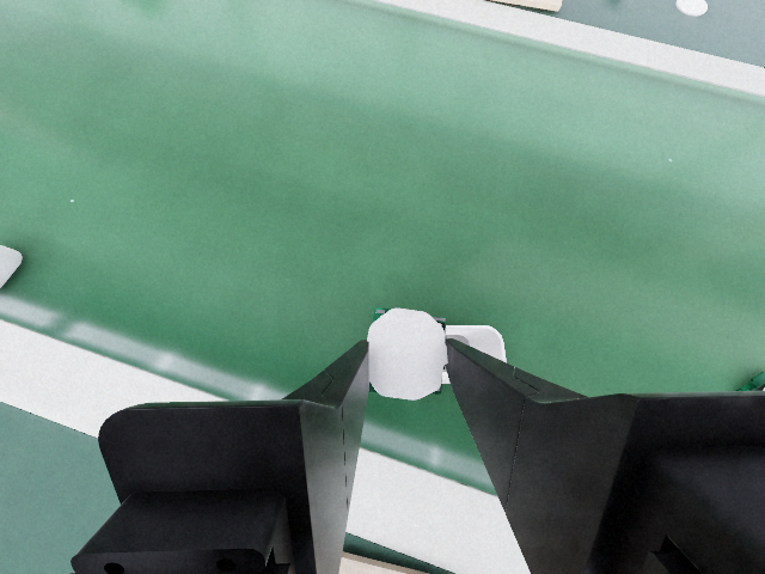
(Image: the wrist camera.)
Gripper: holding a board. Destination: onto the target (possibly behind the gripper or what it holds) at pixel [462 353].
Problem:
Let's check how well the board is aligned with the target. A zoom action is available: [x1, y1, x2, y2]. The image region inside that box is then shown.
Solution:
[230, 210, 570, 550]
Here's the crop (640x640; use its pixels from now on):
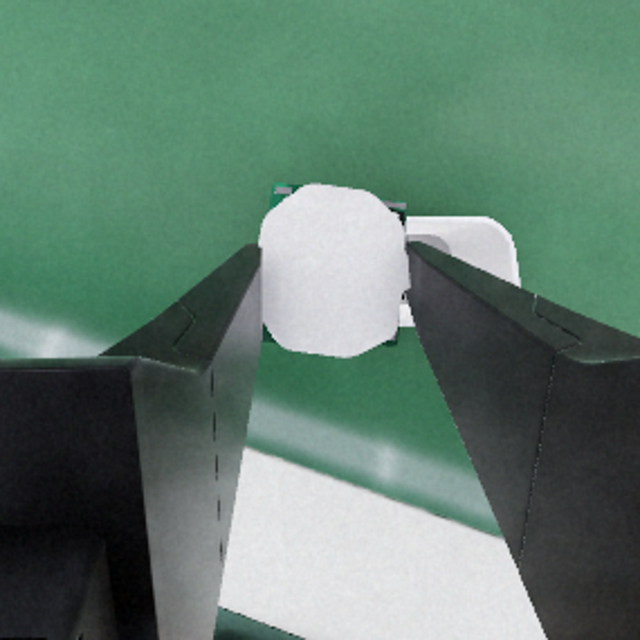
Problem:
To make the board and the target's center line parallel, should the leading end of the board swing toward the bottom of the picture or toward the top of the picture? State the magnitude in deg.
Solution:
Down, 1°
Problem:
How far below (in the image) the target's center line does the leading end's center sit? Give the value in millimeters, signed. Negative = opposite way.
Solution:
-1
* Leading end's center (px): (331, 266)
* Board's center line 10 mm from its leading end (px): (337, 267)
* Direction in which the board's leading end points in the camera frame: [-0.04, 0.25, 0.97]
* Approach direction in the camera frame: [-0.03, 0.27, 0.96]
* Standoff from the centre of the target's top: 4 mm
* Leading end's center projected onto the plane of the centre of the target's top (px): (329, 266)
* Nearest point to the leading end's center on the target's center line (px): (443, 269)
